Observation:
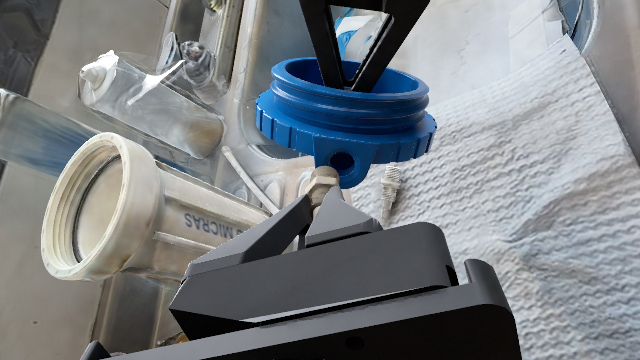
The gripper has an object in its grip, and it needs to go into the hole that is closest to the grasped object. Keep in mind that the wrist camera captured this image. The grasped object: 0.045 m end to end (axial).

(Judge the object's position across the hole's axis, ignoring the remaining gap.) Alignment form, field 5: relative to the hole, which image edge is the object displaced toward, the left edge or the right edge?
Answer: Left edge
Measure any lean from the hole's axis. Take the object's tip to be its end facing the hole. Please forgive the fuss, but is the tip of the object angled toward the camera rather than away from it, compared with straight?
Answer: Yes
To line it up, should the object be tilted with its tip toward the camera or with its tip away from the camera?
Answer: Tilt it 5° with its tip away from the camera.
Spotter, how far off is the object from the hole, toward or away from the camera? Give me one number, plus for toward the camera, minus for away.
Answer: +3 mm
